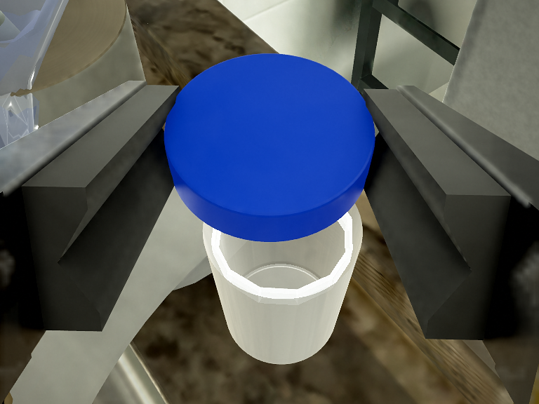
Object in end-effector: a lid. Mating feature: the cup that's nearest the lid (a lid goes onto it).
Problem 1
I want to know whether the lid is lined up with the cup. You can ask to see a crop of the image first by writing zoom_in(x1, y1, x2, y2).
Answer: zoom_in(130, 20, 440, 330)
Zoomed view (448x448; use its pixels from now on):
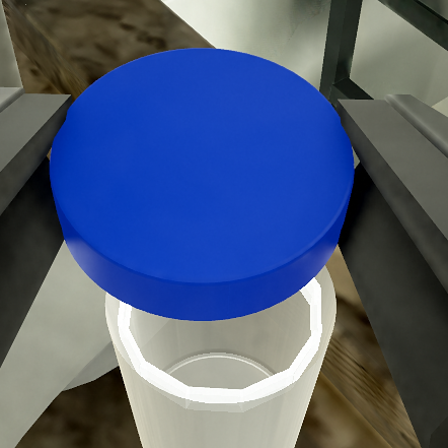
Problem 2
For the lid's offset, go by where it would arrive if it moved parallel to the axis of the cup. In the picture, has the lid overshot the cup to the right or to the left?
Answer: It has overshot to the left.
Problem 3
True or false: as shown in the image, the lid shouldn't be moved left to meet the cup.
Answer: True
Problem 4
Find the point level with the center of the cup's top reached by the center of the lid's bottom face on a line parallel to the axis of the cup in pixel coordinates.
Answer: (202, 303)
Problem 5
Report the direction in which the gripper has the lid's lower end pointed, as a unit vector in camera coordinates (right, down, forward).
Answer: [-0.01, 0.54, 0.84]
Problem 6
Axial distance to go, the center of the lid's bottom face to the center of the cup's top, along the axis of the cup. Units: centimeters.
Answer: 3.19 cm
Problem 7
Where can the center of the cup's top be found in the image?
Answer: (220, 303)
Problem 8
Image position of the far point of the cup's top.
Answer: (220, 222)
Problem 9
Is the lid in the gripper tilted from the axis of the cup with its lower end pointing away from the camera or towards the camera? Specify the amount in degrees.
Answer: 3° away
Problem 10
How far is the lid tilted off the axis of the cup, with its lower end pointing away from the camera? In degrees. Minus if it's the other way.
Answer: 3
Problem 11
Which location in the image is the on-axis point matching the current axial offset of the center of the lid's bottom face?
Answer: (222, 195)
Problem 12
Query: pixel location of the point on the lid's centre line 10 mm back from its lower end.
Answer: (201, 153)
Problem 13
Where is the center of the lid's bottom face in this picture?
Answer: (201, 194)
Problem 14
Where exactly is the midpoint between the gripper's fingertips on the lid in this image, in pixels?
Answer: (203, 156)
